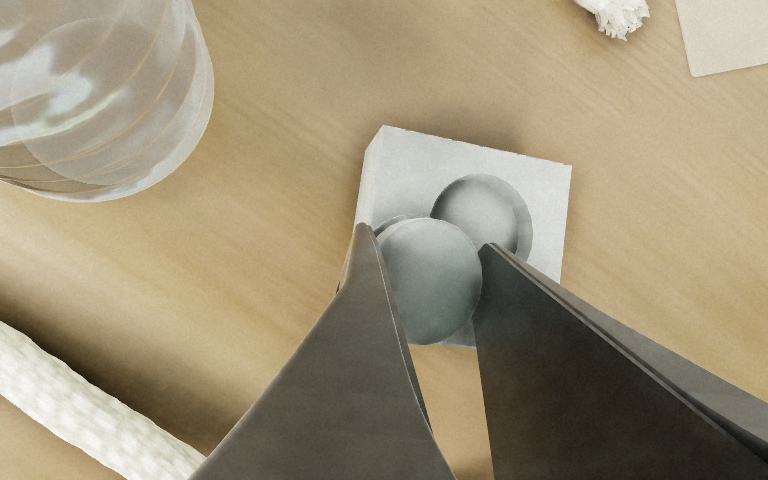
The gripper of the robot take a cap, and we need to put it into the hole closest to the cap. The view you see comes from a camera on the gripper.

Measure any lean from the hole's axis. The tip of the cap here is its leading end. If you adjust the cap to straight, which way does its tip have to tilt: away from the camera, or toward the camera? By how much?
Away from the camera, 3 degrees
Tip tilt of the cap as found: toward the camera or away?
As found, the tip is tilted 3° toward the camera.
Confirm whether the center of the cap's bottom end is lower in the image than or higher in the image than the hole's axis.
Lower
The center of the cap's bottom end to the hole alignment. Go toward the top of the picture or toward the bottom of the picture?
Up
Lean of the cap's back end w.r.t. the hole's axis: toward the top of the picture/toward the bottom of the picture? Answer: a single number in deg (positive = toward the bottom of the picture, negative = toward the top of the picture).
8
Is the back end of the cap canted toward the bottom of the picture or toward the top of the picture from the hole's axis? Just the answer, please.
Down
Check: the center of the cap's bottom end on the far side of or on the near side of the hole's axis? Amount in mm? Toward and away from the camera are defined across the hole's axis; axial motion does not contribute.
22 mm to the near side
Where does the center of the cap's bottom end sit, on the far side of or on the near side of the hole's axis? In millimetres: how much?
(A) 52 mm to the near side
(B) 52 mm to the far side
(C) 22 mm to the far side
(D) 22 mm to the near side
D
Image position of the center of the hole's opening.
(481, 231)
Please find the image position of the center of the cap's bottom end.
(409, 275)
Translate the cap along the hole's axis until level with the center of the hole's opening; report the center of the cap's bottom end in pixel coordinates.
(406, 275)
